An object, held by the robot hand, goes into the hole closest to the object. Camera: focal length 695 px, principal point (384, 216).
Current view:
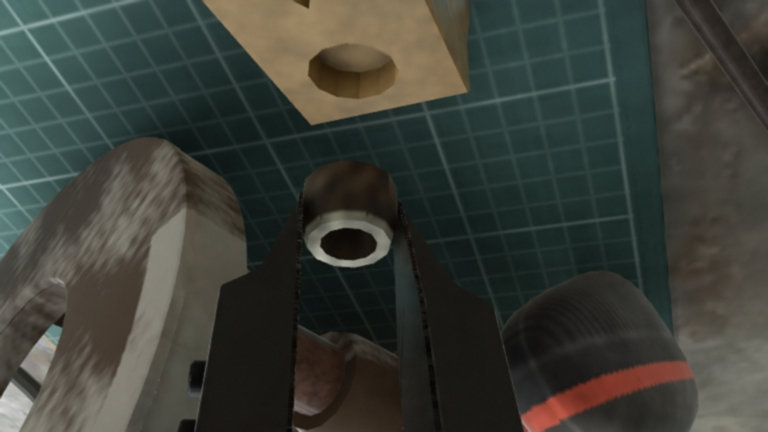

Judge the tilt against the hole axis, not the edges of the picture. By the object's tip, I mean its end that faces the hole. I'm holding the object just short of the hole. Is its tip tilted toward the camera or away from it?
Away from the camera.

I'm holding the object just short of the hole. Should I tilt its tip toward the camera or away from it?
Toward the camera.

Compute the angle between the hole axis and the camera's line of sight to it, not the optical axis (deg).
53

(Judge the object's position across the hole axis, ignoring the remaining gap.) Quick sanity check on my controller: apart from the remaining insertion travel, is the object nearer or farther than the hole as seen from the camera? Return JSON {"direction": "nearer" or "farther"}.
{"direction": "nearer"}

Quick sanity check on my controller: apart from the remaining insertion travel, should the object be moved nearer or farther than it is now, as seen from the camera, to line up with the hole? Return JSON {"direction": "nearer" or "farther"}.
{"direction": "farther"}

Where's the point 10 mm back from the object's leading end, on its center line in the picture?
(349, 231)

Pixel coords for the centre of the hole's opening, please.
(353, 72)

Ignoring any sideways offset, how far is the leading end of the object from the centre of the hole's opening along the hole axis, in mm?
31 mm

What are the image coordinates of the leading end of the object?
(349, 191)

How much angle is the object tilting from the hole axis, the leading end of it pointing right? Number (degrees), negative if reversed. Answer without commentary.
0

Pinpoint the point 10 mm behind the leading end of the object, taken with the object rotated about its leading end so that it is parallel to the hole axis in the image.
(348, 237)

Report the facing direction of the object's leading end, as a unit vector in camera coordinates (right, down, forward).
[-0.01, -0.80, 0.60]

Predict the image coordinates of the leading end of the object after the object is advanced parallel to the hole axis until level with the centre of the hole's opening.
(353, 64)

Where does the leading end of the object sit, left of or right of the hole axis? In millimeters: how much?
0 mm
